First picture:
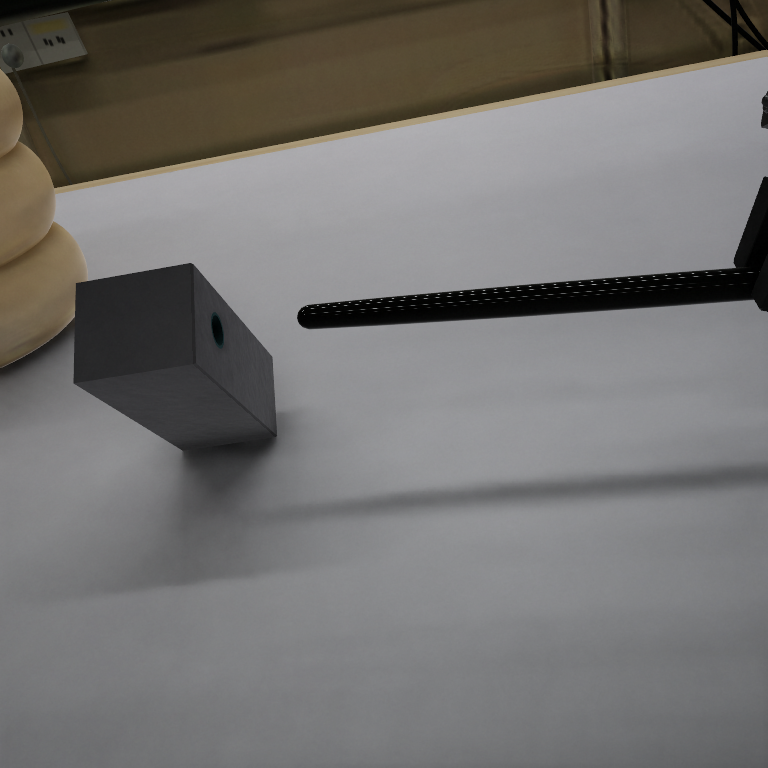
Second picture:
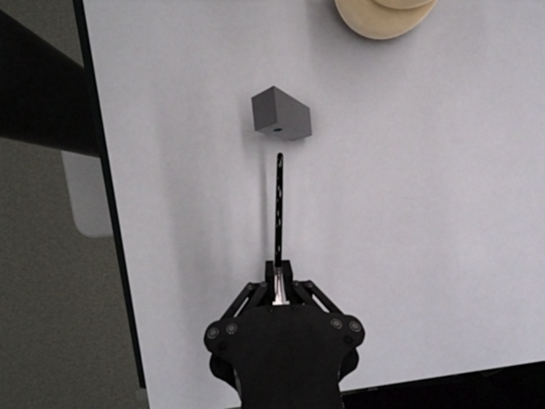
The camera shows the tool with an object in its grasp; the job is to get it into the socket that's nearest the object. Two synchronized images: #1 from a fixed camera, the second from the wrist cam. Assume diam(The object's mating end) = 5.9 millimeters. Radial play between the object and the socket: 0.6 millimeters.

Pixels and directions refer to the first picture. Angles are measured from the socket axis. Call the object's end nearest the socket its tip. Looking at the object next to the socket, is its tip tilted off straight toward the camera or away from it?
Its tip is tilted off away from the camera.

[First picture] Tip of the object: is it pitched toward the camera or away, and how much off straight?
Away, 5°

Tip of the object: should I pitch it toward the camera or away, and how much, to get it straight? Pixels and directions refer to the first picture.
Toward, 5°

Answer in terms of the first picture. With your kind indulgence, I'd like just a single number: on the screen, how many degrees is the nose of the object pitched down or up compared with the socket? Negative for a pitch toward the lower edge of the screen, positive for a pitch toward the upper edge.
+5°

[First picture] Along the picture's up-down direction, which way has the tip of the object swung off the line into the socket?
Upward
